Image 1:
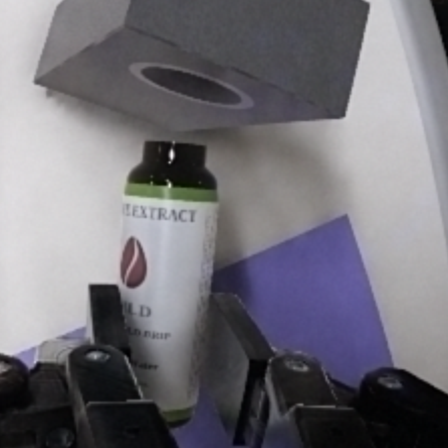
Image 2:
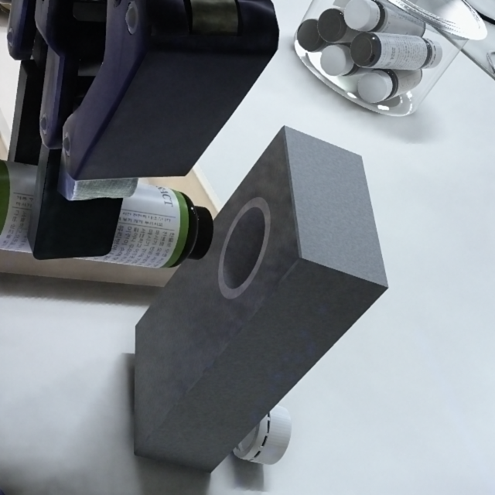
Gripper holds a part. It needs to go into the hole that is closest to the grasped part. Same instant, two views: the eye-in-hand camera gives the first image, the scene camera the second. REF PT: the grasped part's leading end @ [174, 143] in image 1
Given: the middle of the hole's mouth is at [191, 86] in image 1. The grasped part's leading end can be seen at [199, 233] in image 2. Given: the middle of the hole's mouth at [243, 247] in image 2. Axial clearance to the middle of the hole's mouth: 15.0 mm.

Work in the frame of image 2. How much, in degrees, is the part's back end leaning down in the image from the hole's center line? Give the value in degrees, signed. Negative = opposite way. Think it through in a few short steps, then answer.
Leading end at [199, 233]
50 mm back along its center line: [42, 210]
If it were straight, that would be at [40, 180]
The difference has a component of 27.8 px down in the image
At about 3.61 px/mm, that's 27.8 / 3.61 = 7.7 mm
Its back end leans asin(7.7 / 50) = 9° that way, so its leading end points up in the image
=> 9

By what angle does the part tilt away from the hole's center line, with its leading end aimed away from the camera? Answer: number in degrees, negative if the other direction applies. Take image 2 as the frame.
10
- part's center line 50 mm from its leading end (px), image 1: [157, 343]
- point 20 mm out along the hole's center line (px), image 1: [169, 162]
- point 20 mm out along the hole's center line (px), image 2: [184, 228]
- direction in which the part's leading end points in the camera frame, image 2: [0.83, 0.12, 0.54]
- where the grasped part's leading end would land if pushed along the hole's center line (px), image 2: [243, 248]
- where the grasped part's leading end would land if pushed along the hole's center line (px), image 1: [191, 86]
